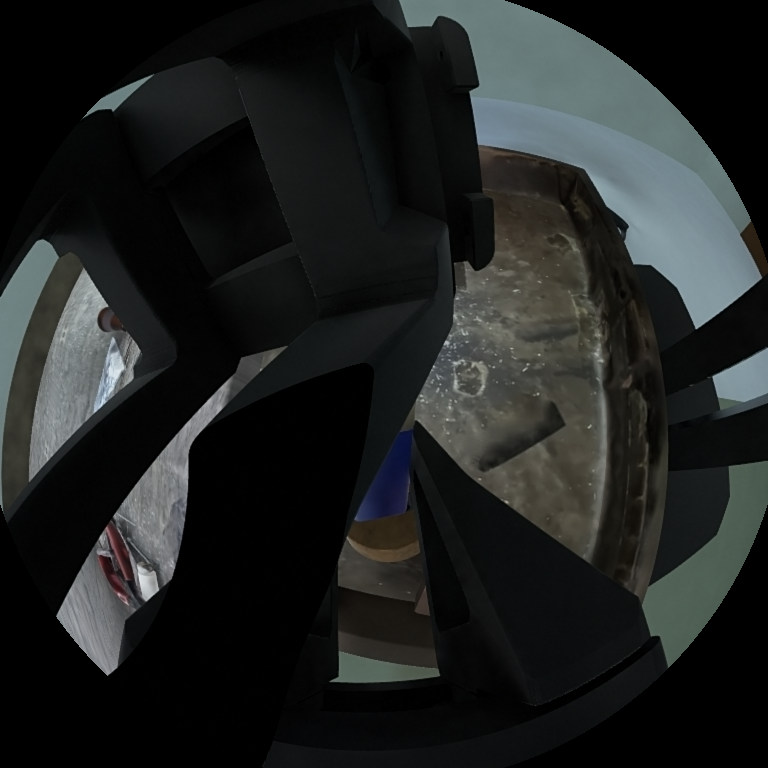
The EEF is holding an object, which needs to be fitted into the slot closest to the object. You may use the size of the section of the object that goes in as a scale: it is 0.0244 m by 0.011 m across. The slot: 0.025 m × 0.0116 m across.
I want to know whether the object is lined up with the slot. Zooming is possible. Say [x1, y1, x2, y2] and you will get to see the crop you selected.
[300, 460, 440, 600]
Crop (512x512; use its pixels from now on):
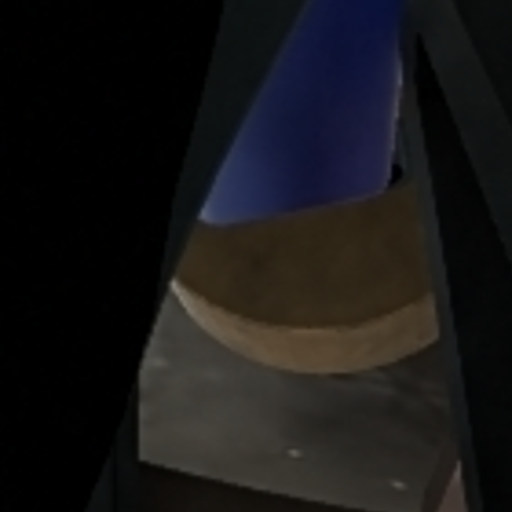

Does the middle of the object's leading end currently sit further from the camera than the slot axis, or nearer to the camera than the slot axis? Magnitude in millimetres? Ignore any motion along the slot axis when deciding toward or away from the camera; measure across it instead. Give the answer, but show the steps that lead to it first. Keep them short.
Leading end at (288, 178), slot at (318, 157)
Gap along the axis ≈ 20.2 mm
Pushed straight in, it lands at (306, 246)
Its miss has a component of 84.6 px nearer to the camera
Scale that way ≈ 5.93 px/mm
Offset = 84.6 / 5.93 = 14.3 mm
So: nearer, 14.3 mm

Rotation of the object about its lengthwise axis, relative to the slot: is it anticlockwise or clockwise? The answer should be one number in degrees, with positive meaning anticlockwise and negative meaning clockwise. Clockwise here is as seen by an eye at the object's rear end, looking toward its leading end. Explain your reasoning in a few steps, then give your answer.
Across its leading end, its midline runs from (194, 195) to (379, 160)
Matched to the slot, that would run from (193, 179) to (382, 176)
So it's rolled about 11° anticlockwise
So: 11

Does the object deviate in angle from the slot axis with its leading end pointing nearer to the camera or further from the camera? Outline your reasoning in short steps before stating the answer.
If it were straight, the object would be seen about 30° from end-on
It's seen about 22° from end-on
Its rear end leans 30 - 22 = 8° nearer to the camera, so its leading end points further from the camera
So: further

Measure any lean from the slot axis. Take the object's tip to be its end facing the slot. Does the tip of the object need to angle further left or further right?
Further right
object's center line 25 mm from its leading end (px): (281, 88)
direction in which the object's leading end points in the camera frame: [0.01, 0.75, 0.67]
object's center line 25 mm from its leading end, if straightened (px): (257, 65)
